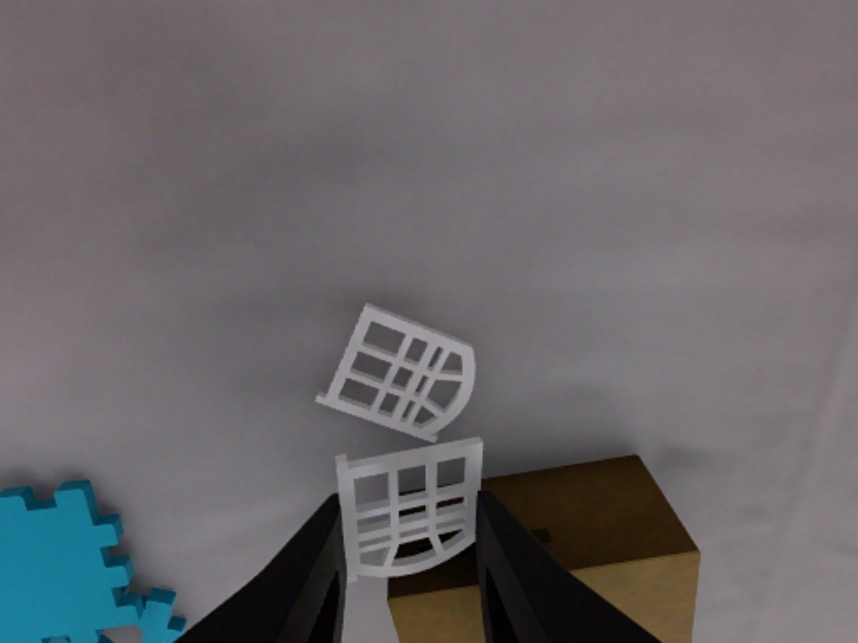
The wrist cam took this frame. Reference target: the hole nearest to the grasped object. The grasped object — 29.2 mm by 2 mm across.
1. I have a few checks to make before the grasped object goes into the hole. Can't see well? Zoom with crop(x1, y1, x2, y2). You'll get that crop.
crop(170, 153, 660, 643)
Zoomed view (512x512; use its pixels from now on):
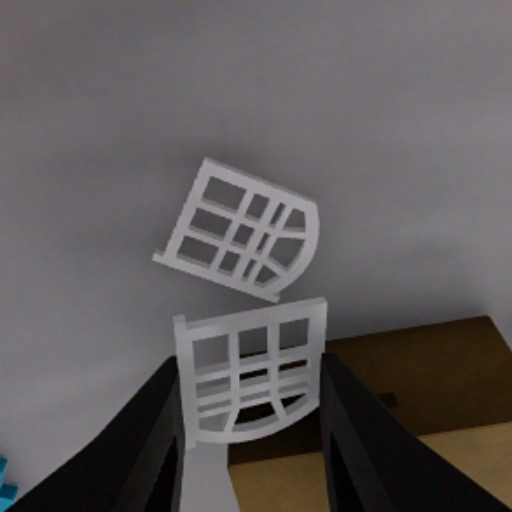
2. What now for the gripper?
Swing the grasped object's rear end 10 deg left, pivoting on its leading end. Roll it 14 deg clockwise, as seen from its rear end. Shift the grasped object 1.7 cm right and 0.4 cm away from the camera. Then push it straight in.
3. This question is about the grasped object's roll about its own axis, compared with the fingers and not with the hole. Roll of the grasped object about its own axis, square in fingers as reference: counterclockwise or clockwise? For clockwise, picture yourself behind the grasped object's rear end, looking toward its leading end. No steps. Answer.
counterclockwise
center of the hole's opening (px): (327, 409)
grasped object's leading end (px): (254, 435)
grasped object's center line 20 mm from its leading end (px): (253, 364)
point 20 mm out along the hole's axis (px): (317, 343)
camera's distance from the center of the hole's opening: 13.0 cm
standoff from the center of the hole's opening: 0.3 cm
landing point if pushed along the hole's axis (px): (256, 444)
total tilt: 10 deg
